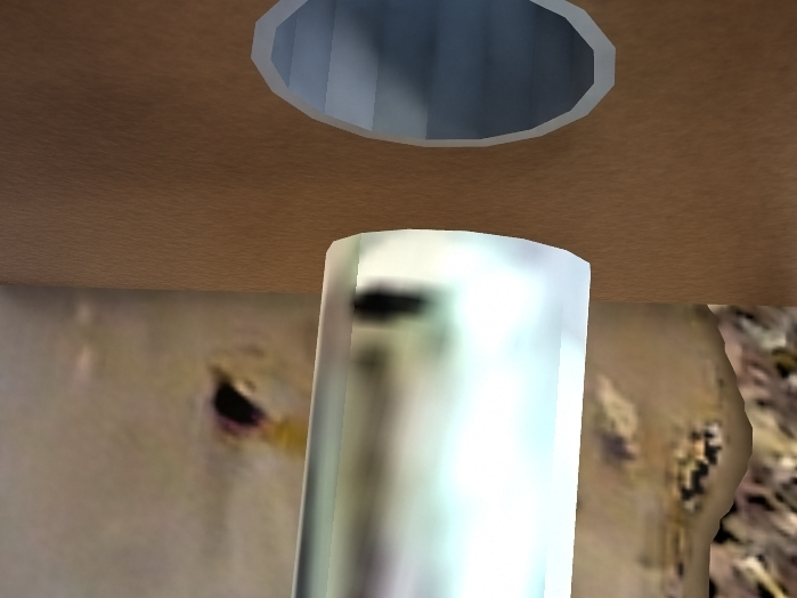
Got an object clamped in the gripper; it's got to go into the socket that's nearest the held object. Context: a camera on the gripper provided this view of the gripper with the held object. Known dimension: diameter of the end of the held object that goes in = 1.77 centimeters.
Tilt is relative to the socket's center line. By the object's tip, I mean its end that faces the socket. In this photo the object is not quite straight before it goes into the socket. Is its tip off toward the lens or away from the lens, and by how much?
Toward the lens, 5°
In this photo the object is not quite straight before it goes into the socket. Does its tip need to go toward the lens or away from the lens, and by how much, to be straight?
Away from the lens, 5°
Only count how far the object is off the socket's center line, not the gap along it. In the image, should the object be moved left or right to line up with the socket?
Left
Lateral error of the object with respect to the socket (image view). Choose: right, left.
Right
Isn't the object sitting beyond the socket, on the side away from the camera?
Yes
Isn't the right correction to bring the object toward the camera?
Yes
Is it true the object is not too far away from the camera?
No
